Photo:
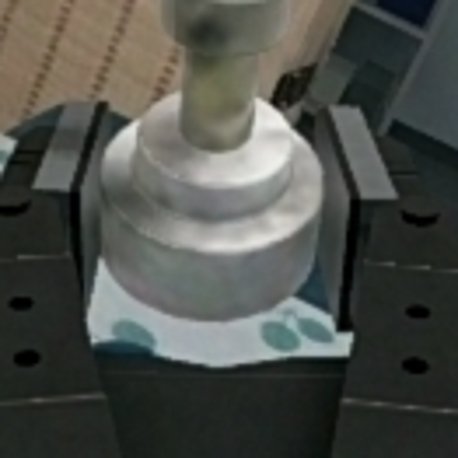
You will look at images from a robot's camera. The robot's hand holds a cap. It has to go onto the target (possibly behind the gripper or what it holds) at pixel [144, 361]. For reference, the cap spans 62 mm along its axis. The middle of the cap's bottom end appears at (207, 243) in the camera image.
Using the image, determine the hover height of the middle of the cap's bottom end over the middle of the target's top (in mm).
29.0

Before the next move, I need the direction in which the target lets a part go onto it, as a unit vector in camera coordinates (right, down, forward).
[-0.40, 0.89, 0.24]

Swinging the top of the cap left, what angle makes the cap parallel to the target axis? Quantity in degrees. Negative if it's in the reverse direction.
-15

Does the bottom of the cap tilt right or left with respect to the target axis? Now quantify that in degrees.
15° right

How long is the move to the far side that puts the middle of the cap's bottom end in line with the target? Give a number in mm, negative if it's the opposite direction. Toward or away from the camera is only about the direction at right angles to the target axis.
2.4

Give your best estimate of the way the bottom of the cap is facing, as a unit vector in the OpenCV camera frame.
[-0.07, 0.85, 0.52]

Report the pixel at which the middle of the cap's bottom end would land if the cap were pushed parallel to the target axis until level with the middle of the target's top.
(144, 369)

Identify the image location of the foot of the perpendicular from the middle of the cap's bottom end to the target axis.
(206, 235)

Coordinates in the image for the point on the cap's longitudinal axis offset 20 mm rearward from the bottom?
(214, 152)

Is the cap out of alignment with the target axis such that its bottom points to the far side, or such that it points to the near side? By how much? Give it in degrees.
21° to the far side

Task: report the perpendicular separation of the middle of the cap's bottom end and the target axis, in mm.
2.5

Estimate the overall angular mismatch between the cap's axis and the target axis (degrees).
25
